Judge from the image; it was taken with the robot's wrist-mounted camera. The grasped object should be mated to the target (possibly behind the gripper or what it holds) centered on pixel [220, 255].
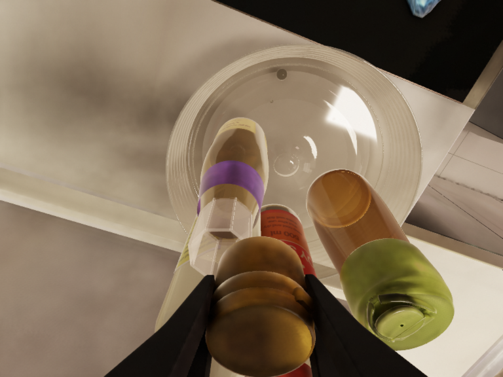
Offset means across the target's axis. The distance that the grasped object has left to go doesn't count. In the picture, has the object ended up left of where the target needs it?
No
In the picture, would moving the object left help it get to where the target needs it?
Yes
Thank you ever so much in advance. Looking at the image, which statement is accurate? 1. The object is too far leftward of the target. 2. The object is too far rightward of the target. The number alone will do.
2
